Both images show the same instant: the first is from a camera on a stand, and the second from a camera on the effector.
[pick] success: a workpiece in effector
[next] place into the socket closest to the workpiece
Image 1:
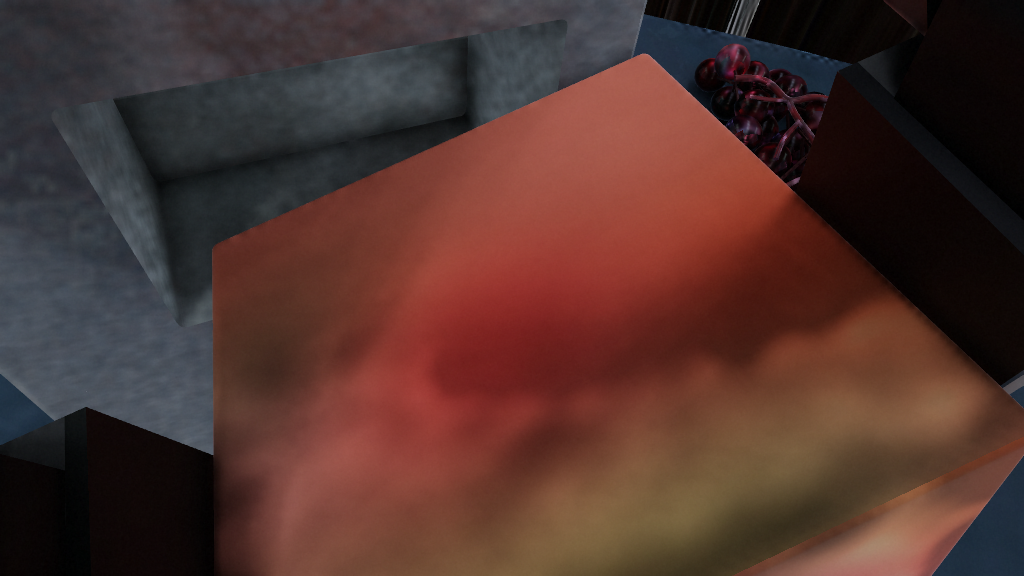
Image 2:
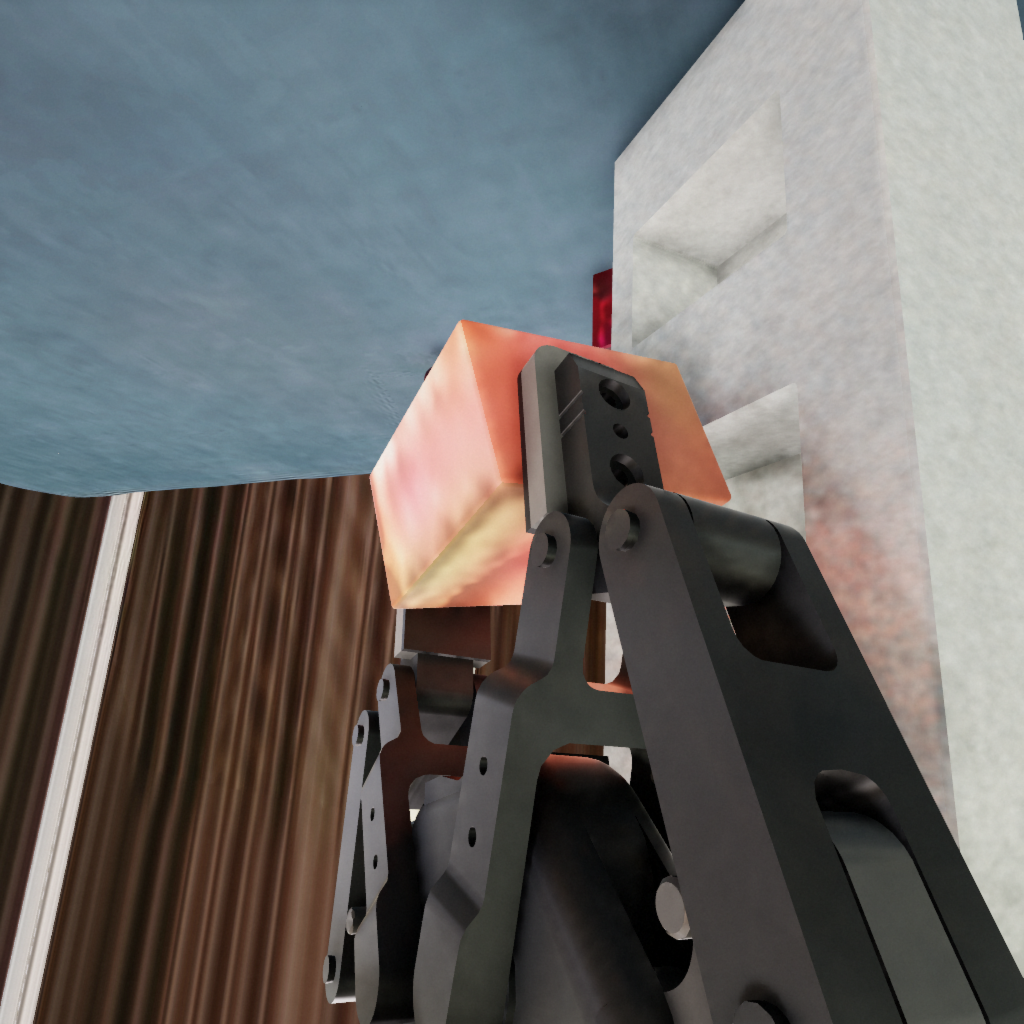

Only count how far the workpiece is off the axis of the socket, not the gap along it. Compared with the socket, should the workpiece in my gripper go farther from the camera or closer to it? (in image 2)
It should go closer to the camera.
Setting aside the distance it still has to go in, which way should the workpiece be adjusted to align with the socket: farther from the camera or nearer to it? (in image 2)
Nearer
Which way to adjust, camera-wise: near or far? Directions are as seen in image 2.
Near.
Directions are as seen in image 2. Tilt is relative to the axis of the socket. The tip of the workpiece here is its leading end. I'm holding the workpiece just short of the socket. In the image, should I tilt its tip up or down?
Down
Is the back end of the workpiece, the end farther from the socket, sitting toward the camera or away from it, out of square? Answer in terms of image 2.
Toward the camera
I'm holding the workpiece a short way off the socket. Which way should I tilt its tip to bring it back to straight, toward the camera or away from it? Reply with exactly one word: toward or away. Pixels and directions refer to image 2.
toward
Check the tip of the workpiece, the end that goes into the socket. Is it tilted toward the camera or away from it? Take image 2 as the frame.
Away from it
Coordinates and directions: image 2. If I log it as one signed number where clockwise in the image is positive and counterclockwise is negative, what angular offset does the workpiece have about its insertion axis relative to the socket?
-17.3°
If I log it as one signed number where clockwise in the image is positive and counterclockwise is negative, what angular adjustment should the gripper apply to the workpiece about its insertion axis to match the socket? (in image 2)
17.3°
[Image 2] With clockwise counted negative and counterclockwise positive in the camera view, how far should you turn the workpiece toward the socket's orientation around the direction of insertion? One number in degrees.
-17.3°
